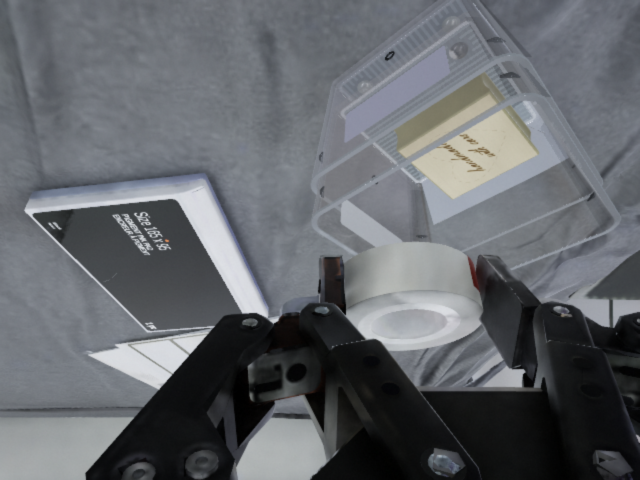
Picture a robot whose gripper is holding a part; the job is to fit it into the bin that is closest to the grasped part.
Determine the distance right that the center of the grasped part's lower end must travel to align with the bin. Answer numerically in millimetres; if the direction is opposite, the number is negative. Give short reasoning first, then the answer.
Leading end at (402, 278), bin at (466, 224)
Gap along the axis ≈ 27.8 mm
Pushed straight in, it lands at (394, 221)
Its miss has a component of 70.3 px left
Scale that way ≈ 2.43 px/mm
Offset = 70.3 / 2.43 = 28.9 mm
So: 28.9

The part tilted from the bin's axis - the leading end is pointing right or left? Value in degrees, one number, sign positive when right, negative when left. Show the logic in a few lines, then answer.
Leading end at (402, 278)
10 mm back along its center line: (405, 302)
If it were straight, that would be at (406, 302)
The difference has a component of 0.5 px left
At about 2.7 px/mm, that's 0.5 / 2.7 = 0.2 mm
Its rear end leans asin(0.2 / 10) = 1° that way, so its leading end points right
So: 1

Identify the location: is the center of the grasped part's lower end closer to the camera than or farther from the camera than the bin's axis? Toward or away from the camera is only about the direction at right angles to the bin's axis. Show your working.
Leading end at (402, 278), bin at (466, 224)
Gap along the axis ≈ 27.8 mm
Pushed straight in, it lands at (394, 221)
Its miss has a component of 16.2 px closer to the camera
Scale that way ≈ 1.4 px/mm
Offset = 16.2 / 1.4 = 11.6 mm
So: Closer

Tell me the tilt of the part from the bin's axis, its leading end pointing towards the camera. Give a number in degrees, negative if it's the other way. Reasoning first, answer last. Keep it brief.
Leading end at (402, 278)
10 mm back along its center line: (405, 302)
If it were straight, that would be at (406, 302)
The difference has a component of 0.4 px farther from the camera
At about 1.27 px/mm, that's 0.4 / 1.27 = 0.3 mm
Its rear end leans asin(0.3 / 10) = 2° that way, so its leading end points closer to the camera
So: 2
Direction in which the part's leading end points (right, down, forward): [-0.01, -0.83, 0.55]
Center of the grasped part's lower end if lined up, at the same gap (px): (481, 280)
